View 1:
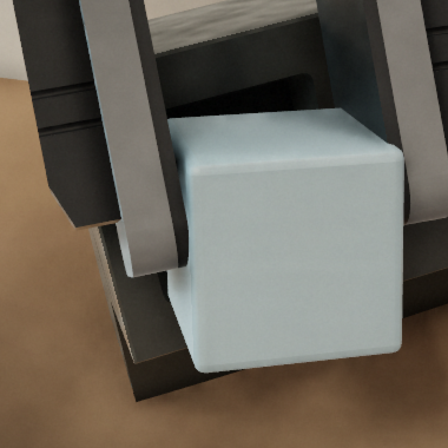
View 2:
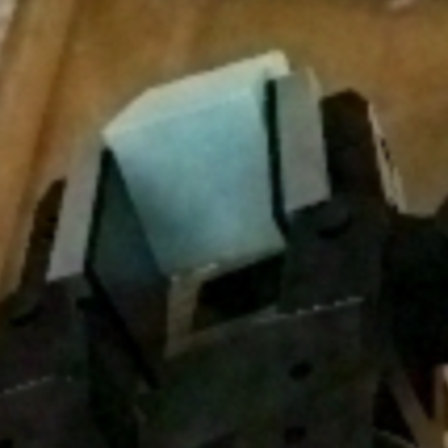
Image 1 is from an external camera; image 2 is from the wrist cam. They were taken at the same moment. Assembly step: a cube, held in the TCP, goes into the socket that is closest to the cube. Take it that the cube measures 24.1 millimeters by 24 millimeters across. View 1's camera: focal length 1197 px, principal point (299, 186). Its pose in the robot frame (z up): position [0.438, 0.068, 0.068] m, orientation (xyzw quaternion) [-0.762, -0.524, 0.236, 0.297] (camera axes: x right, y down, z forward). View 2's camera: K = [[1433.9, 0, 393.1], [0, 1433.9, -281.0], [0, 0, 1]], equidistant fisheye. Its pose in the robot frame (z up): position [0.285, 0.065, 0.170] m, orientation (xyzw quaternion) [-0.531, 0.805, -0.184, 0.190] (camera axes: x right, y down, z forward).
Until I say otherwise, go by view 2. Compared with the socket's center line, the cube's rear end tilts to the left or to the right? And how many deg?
2 deg right
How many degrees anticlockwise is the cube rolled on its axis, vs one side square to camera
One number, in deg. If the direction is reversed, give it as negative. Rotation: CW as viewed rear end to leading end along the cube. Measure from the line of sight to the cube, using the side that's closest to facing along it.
-19
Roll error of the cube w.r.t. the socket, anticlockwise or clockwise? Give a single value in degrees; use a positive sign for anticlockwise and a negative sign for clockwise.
-11
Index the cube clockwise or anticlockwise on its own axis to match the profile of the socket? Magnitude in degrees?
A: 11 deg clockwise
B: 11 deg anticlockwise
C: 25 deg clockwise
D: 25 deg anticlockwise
B
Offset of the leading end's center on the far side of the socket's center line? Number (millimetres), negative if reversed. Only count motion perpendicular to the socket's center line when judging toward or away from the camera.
0
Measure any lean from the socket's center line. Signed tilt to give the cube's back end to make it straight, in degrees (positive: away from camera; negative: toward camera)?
+2°
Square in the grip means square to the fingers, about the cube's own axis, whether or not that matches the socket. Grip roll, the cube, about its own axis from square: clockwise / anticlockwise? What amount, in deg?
6 deg clockwise
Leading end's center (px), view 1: (257, 203)
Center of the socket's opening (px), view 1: (237, 189)
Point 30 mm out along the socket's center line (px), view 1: (301, 263)
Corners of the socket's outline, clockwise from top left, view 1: (118, 121), (311, 70), (346, 251), (165, 305)
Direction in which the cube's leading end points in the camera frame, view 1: [-0.23, -0.26, 0.94]
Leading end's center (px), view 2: (249, 234)
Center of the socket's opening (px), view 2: (273, 278)
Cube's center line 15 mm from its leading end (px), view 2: (214, 144)
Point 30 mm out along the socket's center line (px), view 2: (196, 100)
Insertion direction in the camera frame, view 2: [0.37, 0.93, -0.06]
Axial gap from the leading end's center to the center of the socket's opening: 8 mm
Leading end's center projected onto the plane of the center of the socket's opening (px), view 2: (269, 280)
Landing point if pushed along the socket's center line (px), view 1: (242, 186)
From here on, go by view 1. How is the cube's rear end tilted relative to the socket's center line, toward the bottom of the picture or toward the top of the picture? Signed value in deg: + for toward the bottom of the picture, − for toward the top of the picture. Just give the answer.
-1
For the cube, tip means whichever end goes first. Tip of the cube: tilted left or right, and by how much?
Right by 3°
